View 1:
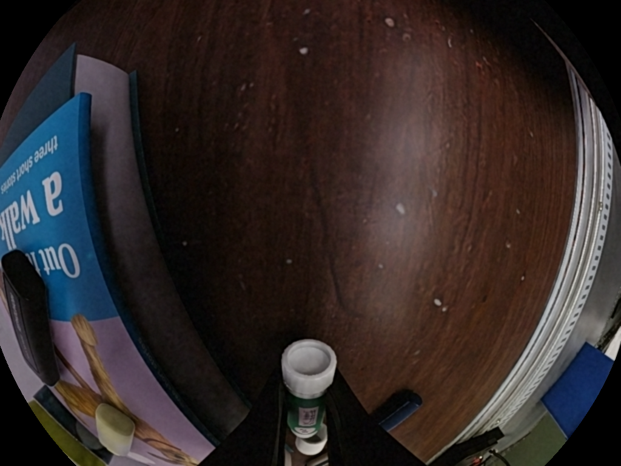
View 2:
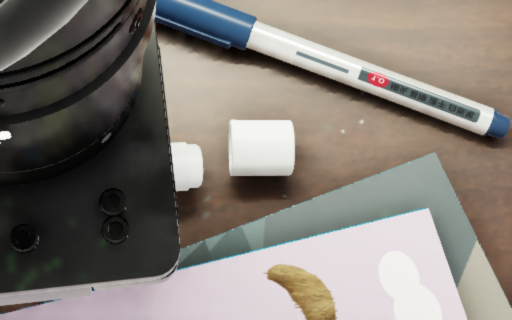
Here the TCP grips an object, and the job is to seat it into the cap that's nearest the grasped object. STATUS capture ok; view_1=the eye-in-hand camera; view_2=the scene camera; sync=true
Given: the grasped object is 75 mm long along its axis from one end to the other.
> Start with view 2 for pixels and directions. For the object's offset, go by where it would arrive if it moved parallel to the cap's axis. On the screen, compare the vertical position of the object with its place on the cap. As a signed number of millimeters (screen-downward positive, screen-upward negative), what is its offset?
+6 mm
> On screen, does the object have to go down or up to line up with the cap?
Up
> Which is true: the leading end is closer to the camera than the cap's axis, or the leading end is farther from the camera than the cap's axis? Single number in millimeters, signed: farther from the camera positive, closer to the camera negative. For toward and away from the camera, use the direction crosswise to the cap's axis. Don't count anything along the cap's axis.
-4
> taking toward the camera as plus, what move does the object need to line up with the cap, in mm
-4 mm
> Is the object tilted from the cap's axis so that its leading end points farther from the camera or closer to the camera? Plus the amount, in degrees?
10° farther
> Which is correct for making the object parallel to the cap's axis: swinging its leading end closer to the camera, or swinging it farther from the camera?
Closer
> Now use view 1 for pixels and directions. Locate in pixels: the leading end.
(304, 427)
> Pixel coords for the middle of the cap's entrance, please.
(313, 431)
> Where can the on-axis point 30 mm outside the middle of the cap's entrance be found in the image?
(321, 409)
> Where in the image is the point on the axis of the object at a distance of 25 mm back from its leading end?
(305, 412)
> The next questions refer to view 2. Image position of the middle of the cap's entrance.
(230, 147)
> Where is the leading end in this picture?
(199, 165)
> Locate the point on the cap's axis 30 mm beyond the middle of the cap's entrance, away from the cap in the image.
(143, 148)
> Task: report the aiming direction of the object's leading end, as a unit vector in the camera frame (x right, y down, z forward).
[0.97, -0.05, 0.25]
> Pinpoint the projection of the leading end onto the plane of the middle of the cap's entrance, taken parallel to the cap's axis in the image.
(231, 165)
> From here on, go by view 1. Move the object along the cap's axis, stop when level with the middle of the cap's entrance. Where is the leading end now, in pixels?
(302, 434)
